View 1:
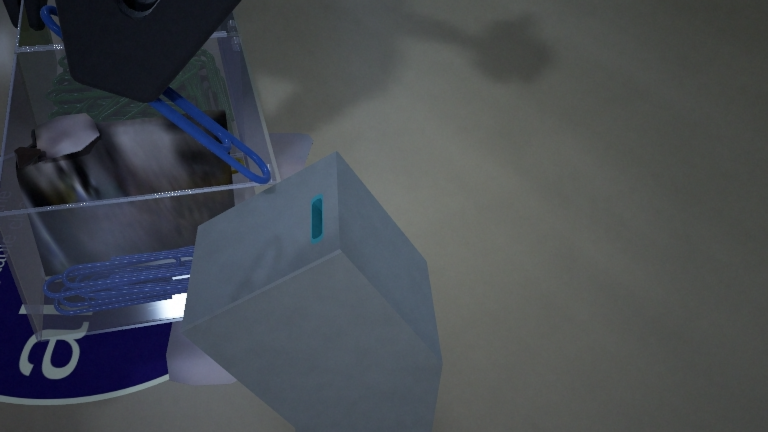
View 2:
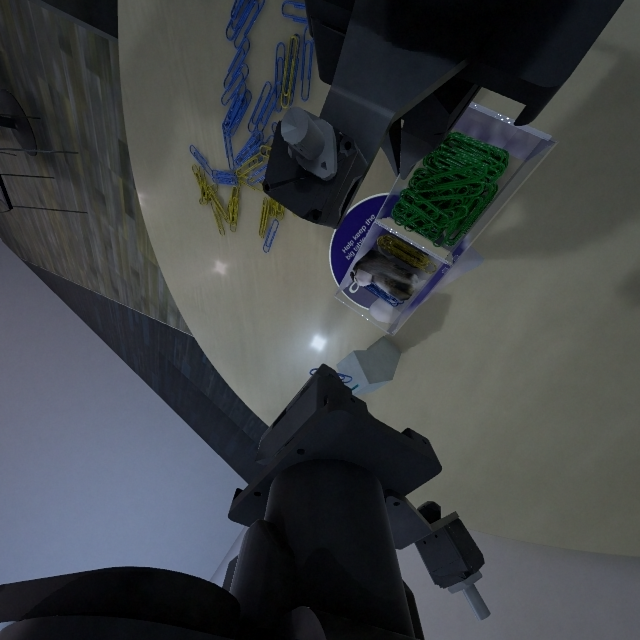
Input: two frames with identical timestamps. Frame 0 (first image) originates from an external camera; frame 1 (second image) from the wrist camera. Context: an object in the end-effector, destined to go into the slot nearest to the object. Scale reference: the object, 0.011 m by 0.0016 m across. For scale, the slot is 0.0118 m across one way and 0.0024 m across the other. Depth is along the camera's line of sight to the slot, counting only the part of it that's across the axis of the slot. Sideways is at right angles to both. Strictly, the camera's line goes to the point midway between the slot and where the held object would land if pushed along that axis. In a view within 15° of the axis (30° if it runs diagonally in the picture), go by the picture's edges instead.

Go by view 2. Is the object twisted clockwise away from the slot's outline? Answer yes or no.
No
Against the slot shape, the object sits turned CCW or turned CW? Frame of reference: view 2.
CCW
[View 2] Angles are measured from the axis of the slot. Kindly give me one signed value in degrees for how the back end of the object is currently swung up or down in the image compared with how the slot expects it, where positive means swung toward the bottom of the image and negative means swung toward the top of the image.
-16°
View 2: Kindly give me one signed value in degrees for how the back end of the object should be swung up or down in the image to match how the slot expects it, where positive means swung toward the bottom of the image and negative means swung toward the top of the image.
+16°
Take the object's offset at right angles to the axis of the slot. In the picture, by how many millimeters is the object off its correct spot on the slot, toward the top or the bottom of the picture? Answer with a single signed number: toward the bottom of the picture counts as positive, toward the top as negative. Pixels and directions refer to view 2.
-7.1 mm
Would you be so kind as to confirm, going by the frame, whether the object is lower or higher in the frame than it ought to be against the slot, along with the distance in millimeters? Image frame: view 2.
Higher, 7.1 mm
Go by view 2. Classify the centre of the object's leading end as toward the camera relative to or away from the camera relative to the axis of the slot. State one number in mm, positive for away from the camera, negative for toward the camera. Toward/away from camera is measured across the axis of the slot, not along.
-4.9
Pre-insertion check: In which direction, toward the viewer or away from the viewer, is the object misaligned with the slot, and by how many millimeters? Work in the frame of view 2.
Toward the viewer, 4.9 mm
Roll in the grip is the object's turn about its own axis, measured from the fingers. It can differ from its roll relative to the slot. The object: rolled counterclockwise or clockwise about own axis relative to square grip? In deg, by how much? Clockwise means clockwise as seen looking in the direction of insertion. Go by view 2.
Clockwise, 6°
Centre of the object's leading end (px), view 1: [270, 179]
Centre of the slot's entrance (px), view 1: [317, 218]
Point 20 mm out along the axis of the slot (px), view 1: [254, 148]
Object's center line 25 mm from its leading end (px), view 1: [165, 99]
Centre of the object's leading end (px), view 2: [351, 380]
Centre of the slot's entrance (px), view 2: [354, 387]
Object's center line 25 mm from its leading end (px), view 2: [332, 375]
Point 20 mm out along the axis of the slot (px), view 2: [340, 390]
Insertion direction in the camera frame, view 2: [0.77, 0.07, 0.63]
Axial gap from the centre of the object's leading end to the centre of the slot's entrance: 8.7 mm
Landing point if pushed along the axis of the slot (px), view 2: [356, 379]
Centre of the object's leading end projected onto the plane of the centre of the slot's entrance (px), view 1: [295, 207]
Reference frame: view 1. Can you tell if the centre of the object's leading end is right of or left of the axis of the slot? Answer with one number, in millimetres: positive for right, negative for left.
-1.7
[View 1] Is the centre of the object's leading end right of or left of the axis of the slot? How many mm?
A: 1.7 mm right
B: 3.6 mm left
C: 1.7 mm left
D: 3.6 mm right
C
